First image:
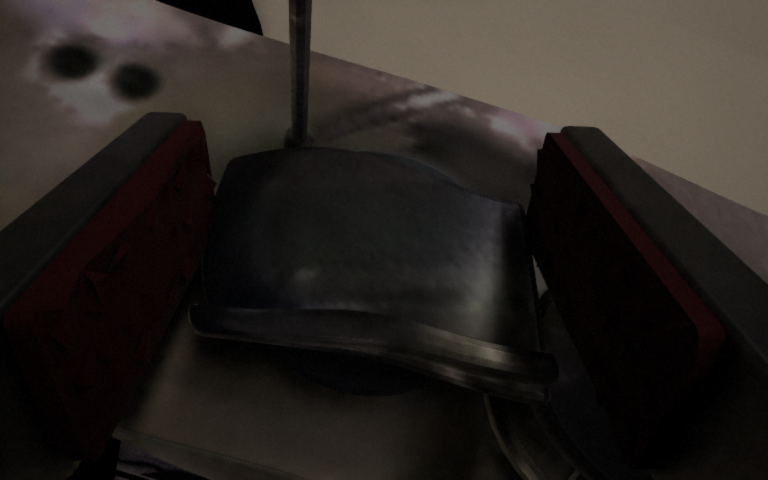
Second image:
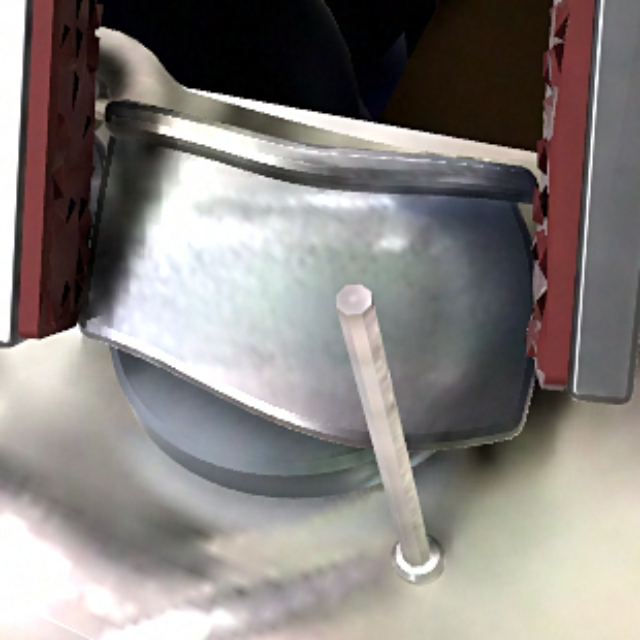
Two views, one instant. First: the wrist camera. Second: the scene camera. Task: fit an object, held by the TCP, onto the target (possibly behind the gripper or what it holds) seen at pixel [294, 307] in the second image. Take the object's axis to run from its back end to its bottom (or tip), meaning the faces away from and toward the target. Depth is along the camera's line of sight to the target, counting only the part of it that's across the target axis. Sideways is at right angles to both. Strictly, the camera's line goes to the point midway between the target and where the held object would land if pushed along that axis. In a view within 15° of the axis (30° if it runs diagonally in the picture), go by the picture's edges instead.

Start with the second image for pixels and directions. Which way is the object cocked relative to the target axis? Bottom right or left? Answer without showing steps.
left
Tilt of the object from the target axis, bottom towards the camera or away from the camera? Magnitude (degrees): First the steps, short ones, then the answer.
Bottom at (294, 280)
10 mm back along its center line: (288, 236)
If it were straight, that would be at (279, 223)
The difference has a component of 14.6 px towards the camera
At about 7.96 px/mm, that's 14.6 / 7.96 = 1.8 mm
Its back end leans asin(1.8 / 10) = 10° that way, so its bottom points away from the camera
Final answer: away, 10°
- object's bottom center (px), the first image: (377, 256)
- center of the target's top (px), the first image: (378, 263)
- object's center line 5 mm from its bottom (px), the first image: (378, 242)
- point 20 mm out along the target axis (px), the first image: (400, 223)
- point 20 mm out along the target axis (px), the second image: (262, 191)
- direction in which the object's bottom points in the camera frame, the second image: [0.17, 0.48, 0.86]
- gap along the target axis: 4.8 mm
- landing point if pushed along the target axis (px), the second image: (301, 306)
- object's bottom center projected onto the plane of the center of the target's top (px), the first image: (373, 264)
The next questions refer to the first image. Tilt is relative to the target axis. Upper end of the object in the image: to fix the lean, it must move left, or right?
right
